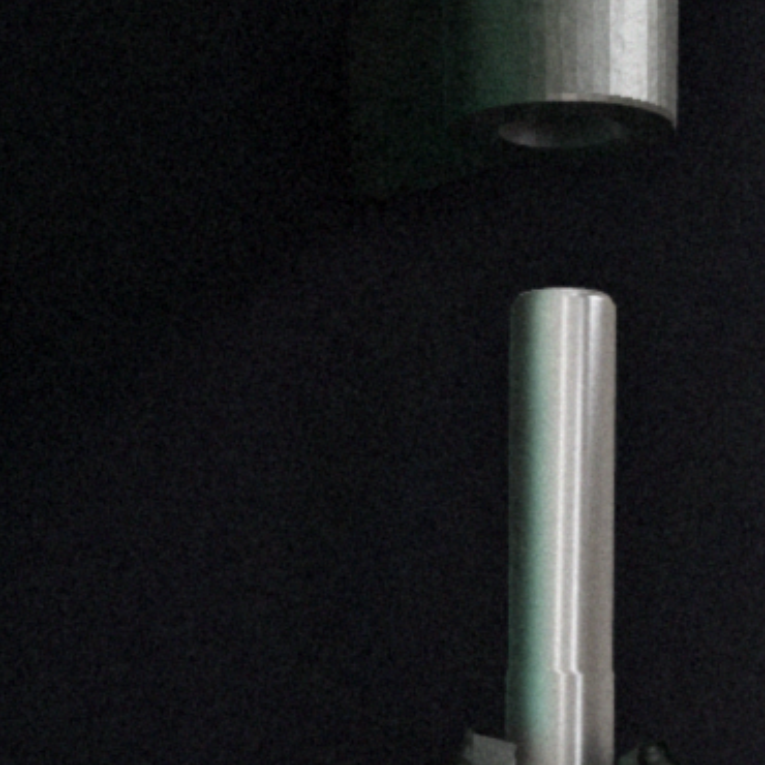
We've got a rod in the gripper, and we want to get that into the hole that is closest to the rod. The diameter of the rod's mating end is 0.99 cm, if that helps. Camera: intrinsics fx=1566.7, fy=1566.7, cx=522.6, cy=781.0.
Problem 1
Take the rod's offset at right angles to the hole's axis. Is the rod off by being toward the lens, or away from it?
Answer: Toward the lens, 3.5 mm.
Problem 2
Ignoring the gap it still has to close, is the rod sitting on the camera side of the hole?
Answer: Yes
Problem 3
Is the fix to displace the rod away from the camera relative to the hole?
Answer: Yes
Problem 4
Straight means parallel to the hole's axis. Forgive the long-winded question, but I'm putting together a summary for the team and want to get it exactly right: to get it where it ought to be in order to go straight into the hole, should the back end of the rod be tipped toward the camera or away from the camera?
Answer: Away
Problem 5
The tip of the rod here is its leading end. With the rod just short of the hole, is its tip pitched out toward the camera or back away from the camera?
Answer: Back away from the camera
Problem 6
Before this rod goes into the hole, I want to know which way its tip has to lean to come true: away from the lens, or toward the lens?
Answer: Toward the lens
